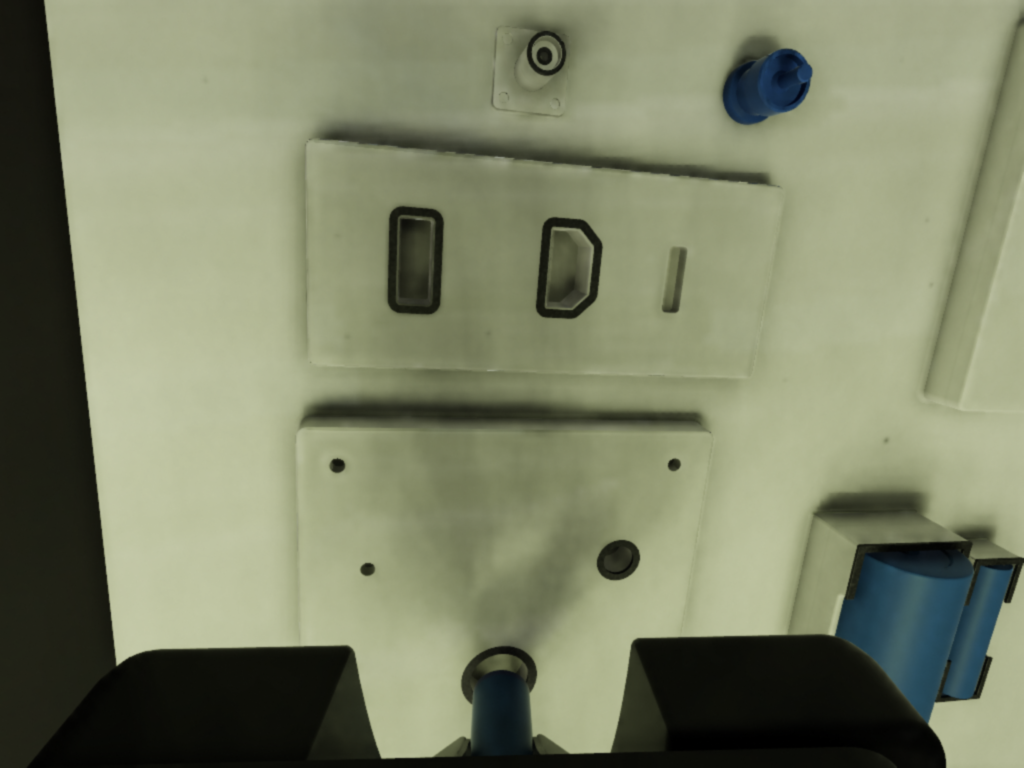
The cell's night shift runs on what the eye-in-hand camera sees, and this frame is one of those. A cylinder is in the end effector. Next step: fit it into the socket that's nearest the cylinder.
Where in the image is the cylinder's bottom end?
(501, 693)
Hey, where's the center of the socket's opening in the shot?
(499, 679)
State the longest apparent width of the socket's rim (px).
60
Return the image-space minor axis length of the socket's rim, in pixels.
48
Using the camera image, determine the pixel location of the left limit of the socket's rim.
(470, 687)
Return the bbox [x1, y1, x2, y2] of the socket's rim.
[470, 654, 527, 703]
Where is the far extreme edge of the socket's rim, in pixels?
(504, 702)
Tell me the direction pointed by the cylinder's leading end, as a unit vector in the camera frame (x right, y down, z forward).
[-0.02, -0.20, 0.98]
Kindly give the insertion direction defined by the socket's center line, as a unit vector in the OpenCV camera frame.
[-0.18, -0.25, 0.95]
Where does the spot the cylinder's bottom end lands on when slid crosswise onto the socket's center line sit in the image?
(502, 692)
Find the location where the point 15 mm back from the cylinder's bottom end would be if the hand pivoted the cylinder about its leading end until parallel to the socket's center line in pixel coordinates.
(510, 737)
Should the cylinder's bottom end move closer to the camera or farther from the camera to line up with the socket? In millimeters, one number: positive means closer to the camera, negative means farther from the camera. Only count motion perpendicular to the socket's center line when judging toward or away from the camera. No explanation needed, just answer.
+0.3
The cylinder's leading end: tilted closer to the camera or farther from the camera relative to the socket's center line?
Farther
